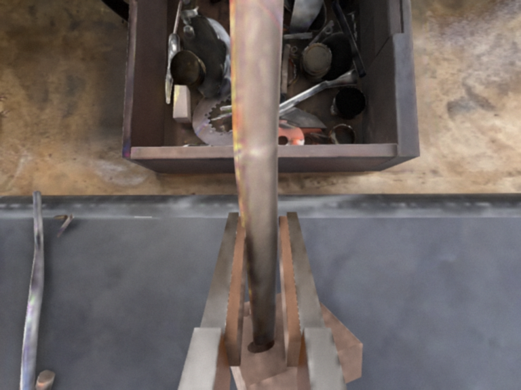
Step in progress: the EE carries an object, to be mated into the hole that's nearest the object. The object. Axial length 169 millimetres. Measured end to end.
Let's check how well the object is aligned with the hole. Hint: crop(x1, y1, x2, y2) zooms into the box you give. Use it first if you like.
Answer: crop(220, 250, 340, 370)
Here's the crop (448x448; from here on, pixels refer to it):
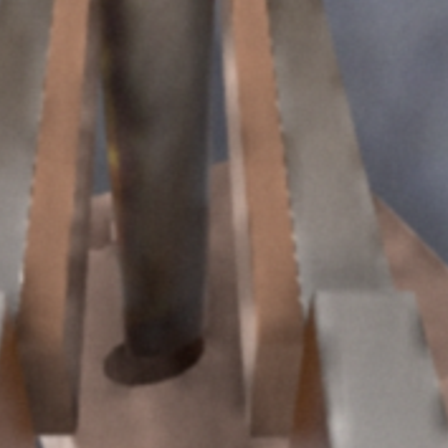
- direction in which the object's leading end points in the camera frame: [0.02, 0.92, 0.40]
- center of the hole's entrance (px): (154, 356)
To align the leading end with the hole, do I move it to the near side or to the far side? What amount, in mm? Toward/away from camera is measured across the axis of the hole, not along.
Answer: far side, 0.5 mm
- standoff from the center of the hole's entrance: 2.8 mm
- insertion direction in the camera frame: [0.05, 0.97, 0.22]
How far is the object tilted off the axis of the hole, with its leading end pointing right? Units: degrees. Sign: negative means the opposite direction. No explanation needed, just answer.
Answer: -1
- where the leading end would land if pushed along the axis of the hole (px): (167, 358)
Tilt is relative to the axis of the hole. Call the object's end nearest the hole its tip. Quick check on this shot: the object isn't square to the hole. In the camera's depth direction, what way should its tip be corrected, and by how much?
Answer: Toward the camera, 11°
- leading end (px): (166, 339)
